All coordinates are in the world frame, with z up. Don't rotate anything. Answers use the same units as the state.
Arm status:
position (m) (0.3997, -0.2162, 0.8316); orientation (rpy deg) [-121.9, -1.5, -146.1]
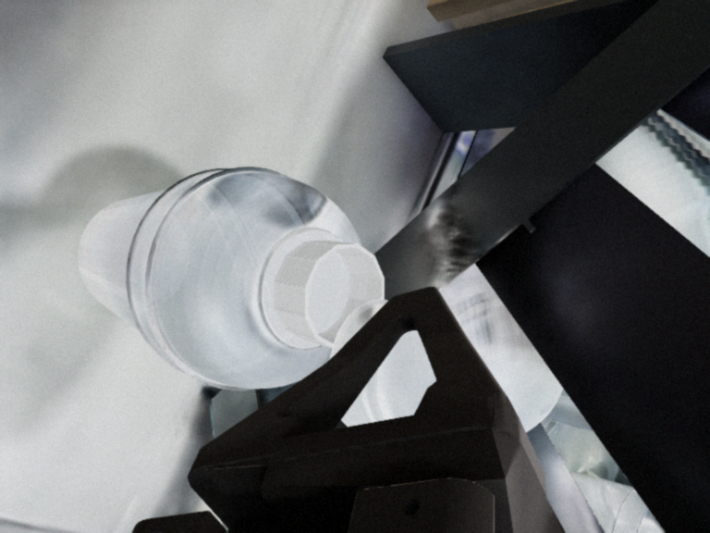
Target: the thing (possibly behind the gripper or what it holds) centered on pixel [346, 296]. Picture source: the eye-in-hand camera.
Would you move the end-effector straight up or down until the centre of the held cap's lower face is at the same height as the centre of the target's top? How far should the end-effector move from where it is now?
(0.0000, 0.0000, -0.0177)
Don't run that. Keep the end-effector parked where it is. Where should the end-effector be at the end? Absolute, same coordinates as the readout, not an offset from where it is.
(0.3997, -0.2162, 0.8316)
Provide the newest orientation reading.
[-121.9, -1.5, -146.1]
